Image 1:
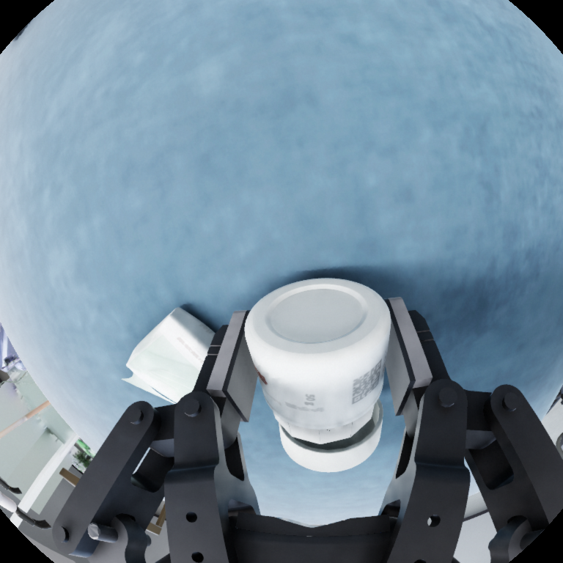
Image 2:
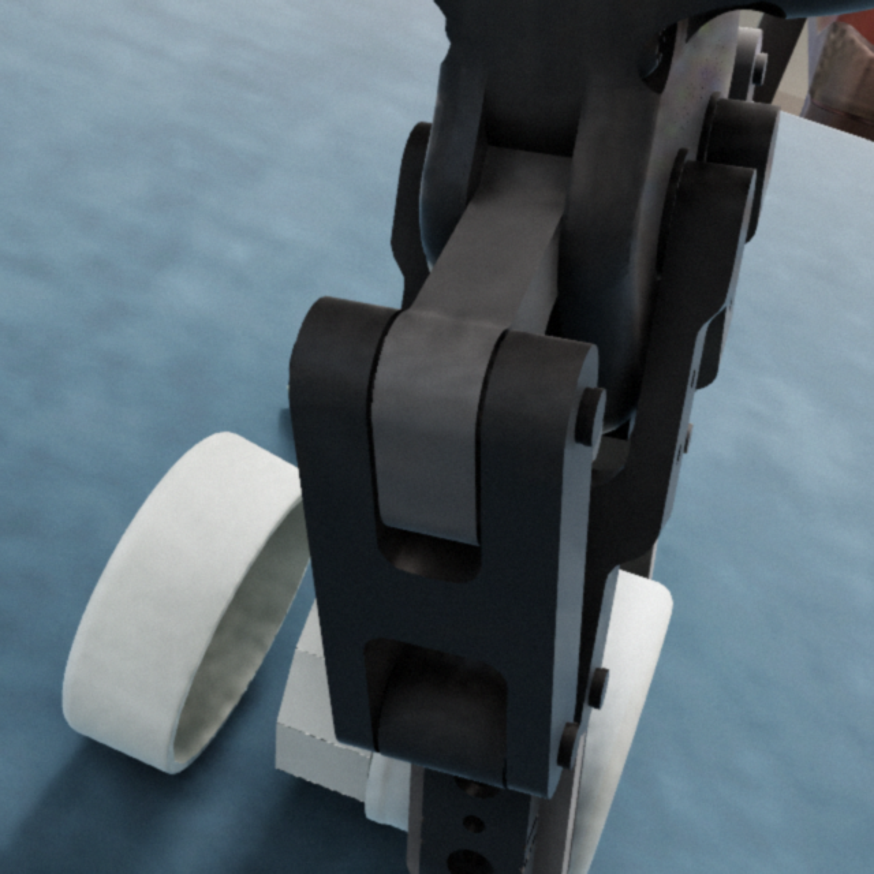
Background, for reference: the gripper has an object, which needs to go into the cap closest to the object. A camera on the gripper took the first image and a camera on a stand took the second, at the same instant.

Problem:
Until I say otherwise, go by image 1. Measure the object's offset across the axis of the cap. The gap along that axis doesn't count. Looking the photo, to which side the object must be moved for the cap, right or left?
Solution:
Right
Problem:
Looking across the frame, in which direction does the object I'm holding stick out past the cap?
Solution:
To the left.
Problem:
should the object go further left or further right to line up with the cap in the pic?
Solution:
further right
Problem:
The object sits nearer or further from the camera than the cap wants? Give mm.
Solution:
Nearer, 3.9 mm.
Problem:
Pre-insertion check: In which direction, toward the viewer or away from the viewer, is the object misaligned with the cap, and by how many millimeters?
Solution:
Toward the viewer, 3.9 mm
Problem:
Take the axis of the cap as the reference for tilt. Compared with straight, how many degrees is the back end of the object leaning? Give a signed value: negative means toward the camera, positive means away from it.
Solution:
-8.0°
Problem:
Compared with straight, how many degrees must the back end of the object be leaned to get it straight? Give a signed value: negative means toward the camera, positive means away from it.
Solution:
+8.0°
